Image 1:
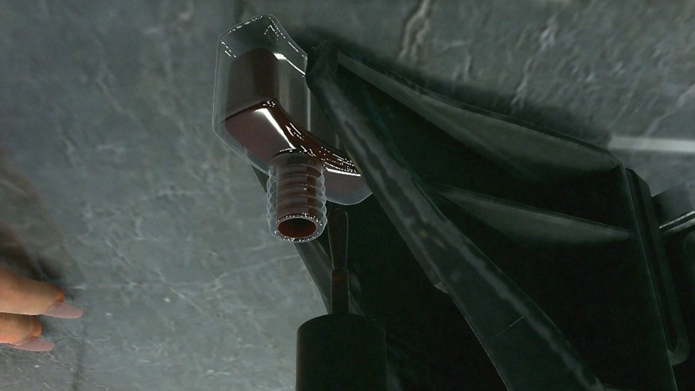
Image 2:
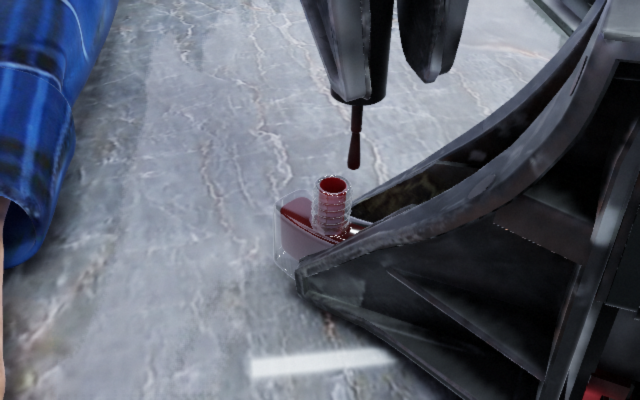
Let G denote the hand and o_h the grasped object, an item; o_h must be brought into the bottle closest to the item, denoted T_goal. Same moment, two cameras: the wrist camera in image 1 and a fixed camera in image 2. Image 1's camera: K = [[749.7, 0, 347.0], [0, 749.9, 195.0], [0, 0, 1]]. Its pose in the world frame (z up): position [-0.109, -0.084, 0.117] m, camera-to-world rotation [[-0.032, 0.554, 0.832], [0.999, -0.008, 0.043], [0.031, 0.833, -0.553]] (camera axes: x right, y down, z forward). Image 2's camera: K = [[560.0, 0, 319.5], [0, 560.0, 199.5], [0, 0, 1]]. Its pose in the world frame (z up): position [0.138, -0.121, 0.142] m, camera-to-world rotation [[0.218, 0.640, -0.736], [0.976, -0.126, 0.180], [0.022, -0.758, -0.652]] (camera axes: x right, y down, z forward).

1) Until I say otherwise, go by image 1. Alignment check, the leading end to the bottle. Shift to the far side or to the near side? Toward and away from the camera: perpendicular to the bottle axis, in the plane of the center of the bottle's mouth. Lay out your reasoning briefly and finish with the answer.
Image 1: leading end at [337, 212], bottle at [296, 228]
Image 2: leading end at [353, 167], bottle at [333, 184]
Let g be the gap along the axis, d the offset away from image 1's camera, and s the offset to the right in image 1
s ≈ 7.8 mm
In image 1 it looks -3.1 mm out along the axis: 0.86 g + 0.52 d - 0.02 s = -3.1
In image 2 it looks 5.4 mm out along the axis: 0.78 g - 0.61 d + 0.17 s = 5.4
Solving: g = 0.3 mm, d = -6.2 mm
Answer: far side

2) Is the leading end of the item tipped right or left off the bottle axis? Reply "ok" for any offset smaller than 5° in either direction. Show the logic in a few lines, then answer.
Leading end at [337, 212]
30 mm back along its center line: [340, 361]
If it were straight, that would be at [341, 363]
The difference has a component of 1.5 px left
At about 6.0 px/mm, that's 1.5 / 6.0 = 0.2 mm
Its tail end leans asin(0.2 / 30) = 0° that way
Answer: ok

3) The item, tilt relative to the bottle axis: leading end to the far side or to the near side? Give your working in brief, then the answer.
If it were straight, the item would be seen about 58° from end-on
It's seen about 55° from end-on
Its tail end leans 58 - 55 = 3° to the near side, so its leading end points to the far side
Answer: far side
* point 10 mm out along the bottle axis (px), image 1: [296, 273]
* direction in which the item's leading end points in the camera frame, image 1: [-0.02, -0.81, 0.59]
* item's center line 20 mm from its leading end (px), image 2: [356, 108]
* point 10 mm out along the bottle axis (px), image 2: [334, 156]
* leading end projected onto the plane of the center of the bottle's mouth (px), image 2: [353, 168]
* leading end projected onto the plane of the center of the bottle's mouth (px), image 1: [337, 210]
